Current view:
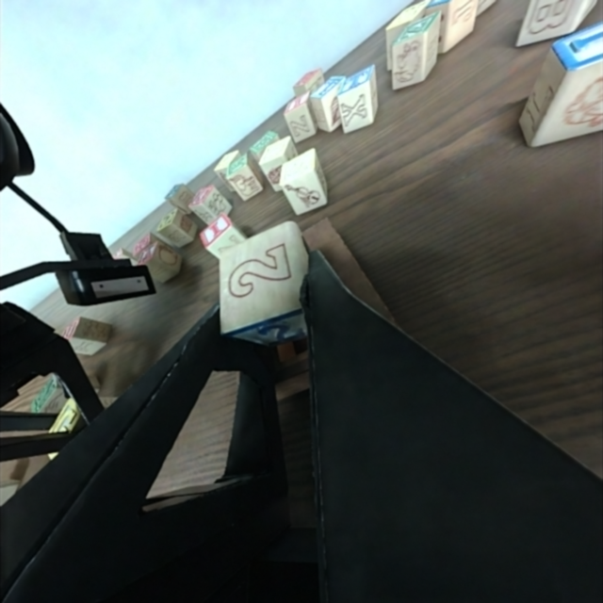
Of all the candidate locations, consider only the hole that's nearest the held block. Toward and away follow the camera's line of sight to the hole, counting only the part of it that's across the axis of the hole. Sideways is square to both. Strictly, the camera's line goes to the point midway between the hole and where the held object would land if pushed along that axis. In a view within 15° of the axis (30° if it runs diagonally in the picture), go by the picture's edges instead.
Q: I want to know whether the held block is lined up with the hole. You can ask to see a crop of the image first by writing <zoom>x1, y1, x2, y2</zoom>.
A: <zoom>210, 220, 400, 410</zoom>
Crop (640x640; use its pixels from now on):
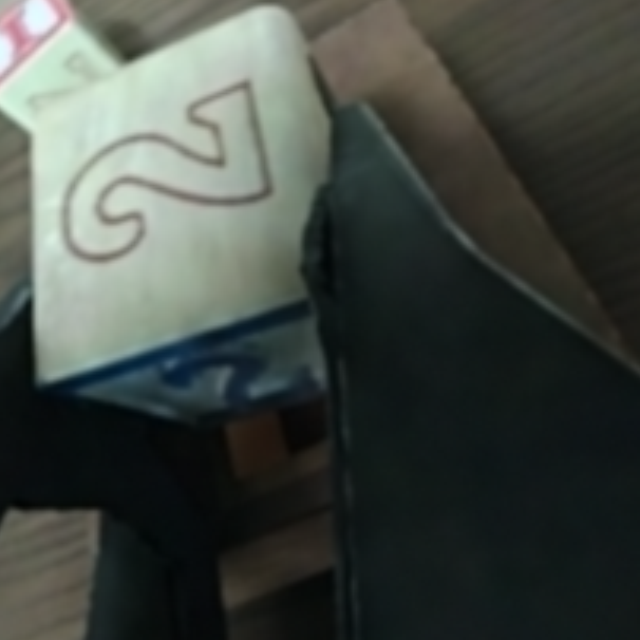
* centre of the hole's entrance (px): (312, 316)
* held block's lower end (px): (282, 291)
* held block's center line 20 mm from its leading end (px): (211, 228)
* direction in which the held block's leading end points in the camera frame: [0.33, 0.34, 0.88]
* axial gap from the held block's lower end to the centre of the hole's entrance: 3.1 mm
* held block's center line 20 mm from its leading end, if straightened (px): (195, 214)
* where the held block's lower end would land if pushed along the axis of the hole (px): (292, 300)
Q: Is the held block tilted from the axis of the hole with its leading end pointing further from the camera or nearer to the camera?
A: further
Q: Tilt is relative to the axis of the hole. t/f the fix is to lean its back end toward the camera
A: false
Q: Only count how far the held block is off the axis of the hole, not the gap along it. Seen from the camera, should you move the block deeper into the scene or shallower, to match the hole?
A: Shallower
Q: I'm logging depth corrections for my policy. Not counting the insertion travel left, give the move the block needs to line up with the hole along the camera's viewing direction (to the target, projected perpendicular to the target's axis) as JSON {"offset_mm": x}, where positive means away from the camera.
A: {"offset_mm": -4.1}
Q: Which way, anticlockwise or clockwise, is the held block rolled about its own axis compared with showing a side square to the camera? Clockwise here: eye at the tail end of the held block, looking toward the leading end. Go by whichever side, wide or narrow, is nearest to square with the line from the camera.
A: clockwise
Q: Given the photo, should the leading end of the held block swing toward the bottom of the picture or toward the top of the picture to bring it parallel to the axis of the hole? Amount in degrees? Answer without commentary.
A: 0 deg
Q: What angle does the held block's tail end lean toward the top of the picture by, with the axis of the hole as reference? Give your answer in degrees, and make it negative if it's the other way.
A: 0
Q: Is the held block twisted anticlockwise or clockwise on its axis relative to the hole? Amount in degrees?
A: 8 deg clockwise
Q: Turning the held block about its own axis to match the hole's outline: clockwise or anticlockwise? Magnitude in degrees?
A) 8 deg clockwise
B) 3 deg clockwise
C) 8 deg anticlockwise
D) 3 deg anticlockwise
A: C
